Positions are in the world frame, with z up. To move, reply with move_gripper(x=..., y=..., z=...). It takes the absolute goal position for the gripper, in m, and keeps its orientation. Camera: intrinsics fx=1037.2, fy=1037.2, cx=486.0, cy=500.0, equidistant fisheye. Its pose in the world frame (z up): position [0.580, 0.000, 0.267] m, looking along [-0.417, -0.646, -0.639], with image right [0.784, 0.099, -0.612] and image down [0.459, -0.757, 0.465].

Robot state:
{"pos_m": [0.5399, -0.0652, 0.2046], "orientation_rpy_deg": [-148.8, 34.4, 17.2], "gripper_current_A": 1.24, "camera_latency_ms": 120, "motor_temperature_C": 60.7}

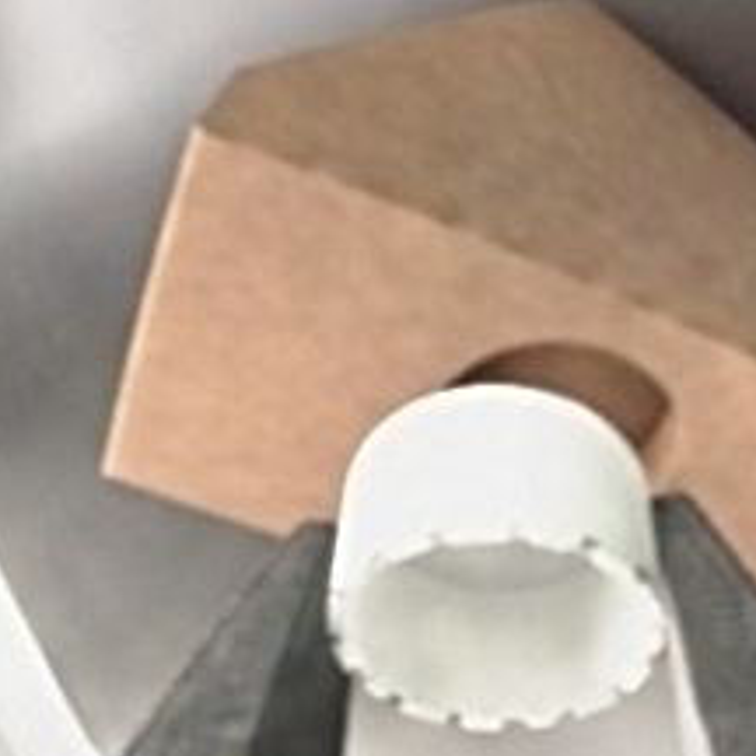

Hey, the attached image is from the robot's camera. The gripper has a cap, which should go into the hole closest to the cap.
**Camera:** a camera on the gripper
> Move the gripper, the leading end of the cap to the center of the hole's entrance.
move_gripper(x=0.5340, y=-0.0732, z=0.1843)
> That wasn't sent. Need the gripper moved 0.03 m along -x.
move_gripper(x=0.5099, y=-0.0652, z=0.2046)
